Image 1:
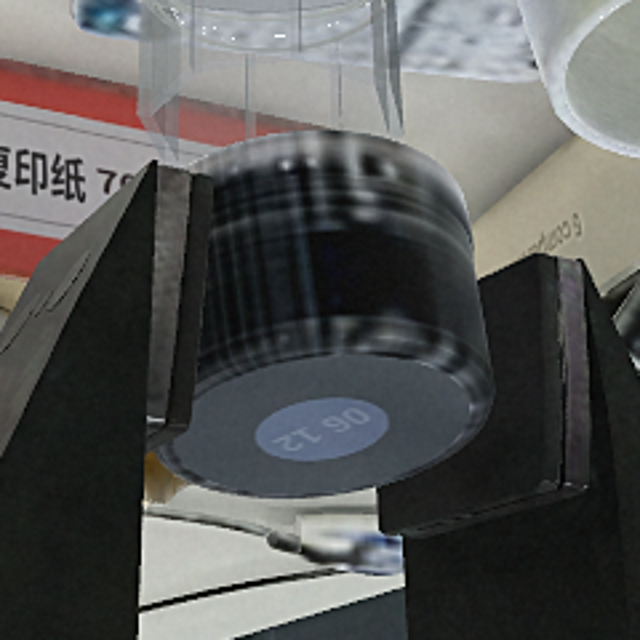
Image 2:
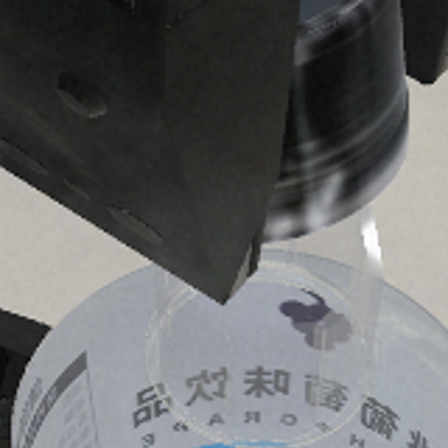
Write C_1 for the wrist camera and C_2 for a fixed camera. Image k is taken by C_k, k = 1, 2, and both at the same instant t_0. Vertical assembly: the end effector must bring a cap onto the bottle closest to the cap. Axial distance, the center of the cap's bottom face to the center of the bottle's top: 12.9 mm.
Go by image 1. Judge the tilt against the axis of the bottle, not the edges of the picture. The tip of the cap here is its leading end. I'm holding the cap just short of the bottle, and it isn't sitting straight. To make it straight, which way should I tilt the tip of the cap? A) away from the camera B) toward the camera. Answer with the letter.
B

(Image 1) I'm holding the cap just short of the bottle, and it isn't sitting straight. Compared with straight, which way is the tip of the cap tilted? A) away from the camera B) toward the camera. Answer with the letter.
A

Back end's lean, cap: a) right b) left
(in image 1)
a

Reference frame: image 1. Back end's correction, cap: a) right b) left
b

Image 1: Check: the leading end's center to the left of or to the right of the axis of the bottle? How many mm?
1.9 mm right

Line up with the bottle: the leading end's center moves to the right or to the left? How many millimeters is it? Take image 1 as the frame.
1.9 mm left

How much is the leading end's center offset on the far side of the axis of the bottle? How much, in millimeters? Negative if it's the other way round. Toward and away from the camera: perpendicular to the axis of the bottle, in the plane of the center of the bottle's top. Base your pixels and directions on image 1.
-1.9

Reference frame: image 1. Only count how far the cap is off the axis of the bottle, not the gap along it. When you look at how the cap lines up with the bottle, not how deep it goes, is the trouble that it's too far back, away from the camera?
No
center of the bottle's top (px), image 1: [271, 126]
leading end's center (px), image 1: [294, 234]
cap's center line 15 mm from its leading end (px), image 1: [313, 376]
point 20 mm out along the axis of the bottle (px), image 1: [275, 313]
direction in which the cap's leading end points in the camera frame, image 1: [-0.09, -0.82, 0.57]
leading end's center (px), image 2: [251, 143]
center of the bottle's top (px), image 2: [266, 246]
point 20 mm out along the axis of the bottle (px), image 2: [270, 103]
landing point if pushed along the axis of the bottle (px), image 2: [250, 231]
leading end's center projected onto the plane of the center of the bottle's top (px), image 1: [290, 116]

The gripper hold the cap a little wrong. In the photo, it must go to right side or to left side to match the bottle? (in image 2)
Right side

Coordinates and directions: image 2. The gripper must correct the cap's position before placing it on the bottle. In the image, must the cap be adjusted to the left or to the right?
To the right
